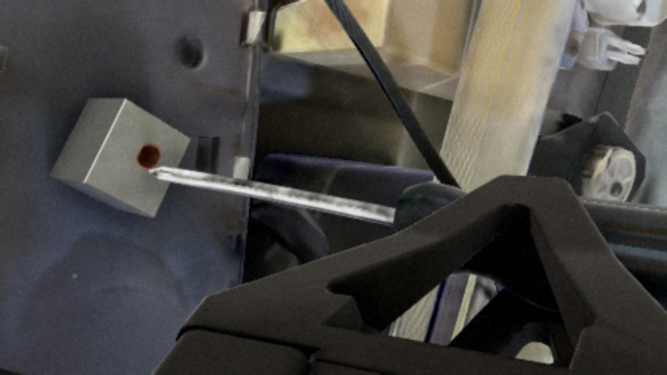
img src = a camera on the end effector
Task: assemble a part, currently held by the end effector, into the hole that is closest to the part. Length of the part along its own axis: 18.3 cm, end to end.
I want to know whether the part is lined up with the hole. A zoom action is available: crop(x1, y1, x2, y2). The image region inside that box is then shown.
crop(100, 100, 240, 240)
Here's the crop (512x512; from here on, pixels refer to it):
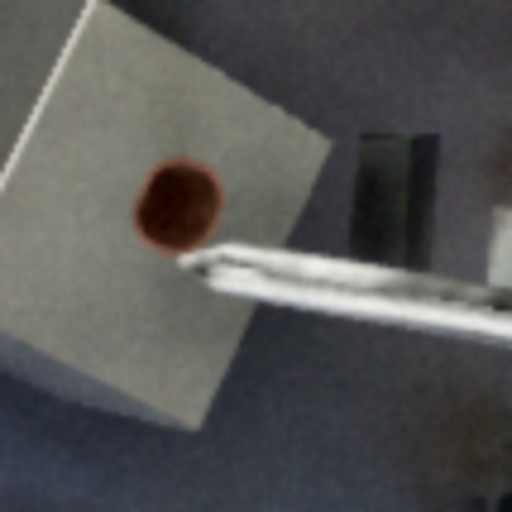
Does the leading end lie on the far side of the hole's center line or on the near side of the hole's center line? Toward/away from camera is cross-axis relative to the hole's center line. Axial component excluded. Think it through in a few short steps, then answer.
Leading end at (181, 260), hole at (178, 206)
Gap along the axis ≈ 2.9 mm
Pushed straight in, it lands at (164, 257)
Its miss has a component of 7.4 px to the near side
Scale that way ≈ 10.85 px/mm
Offset = 7.4 / 10.85 = 0.7 mm
Final answer: Near side
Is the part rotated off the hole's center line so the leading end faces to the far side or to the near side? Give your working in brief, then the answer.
If it were straight, the part would be seen about 29° from end-on
It's seen about 43° from end-on
Its rear end leans 43 - 29 = 14° to the far side, so its leading end points to the near side
Final answer: Near side
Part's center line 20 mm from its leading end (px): (360, 289)
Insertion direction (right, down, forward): [-0.69, -0.10, 0.71]
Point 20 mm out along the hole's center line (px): (307, 222)
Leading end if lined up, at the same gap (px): (196, 208)
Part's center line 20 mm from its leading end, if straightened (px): (312, 281)
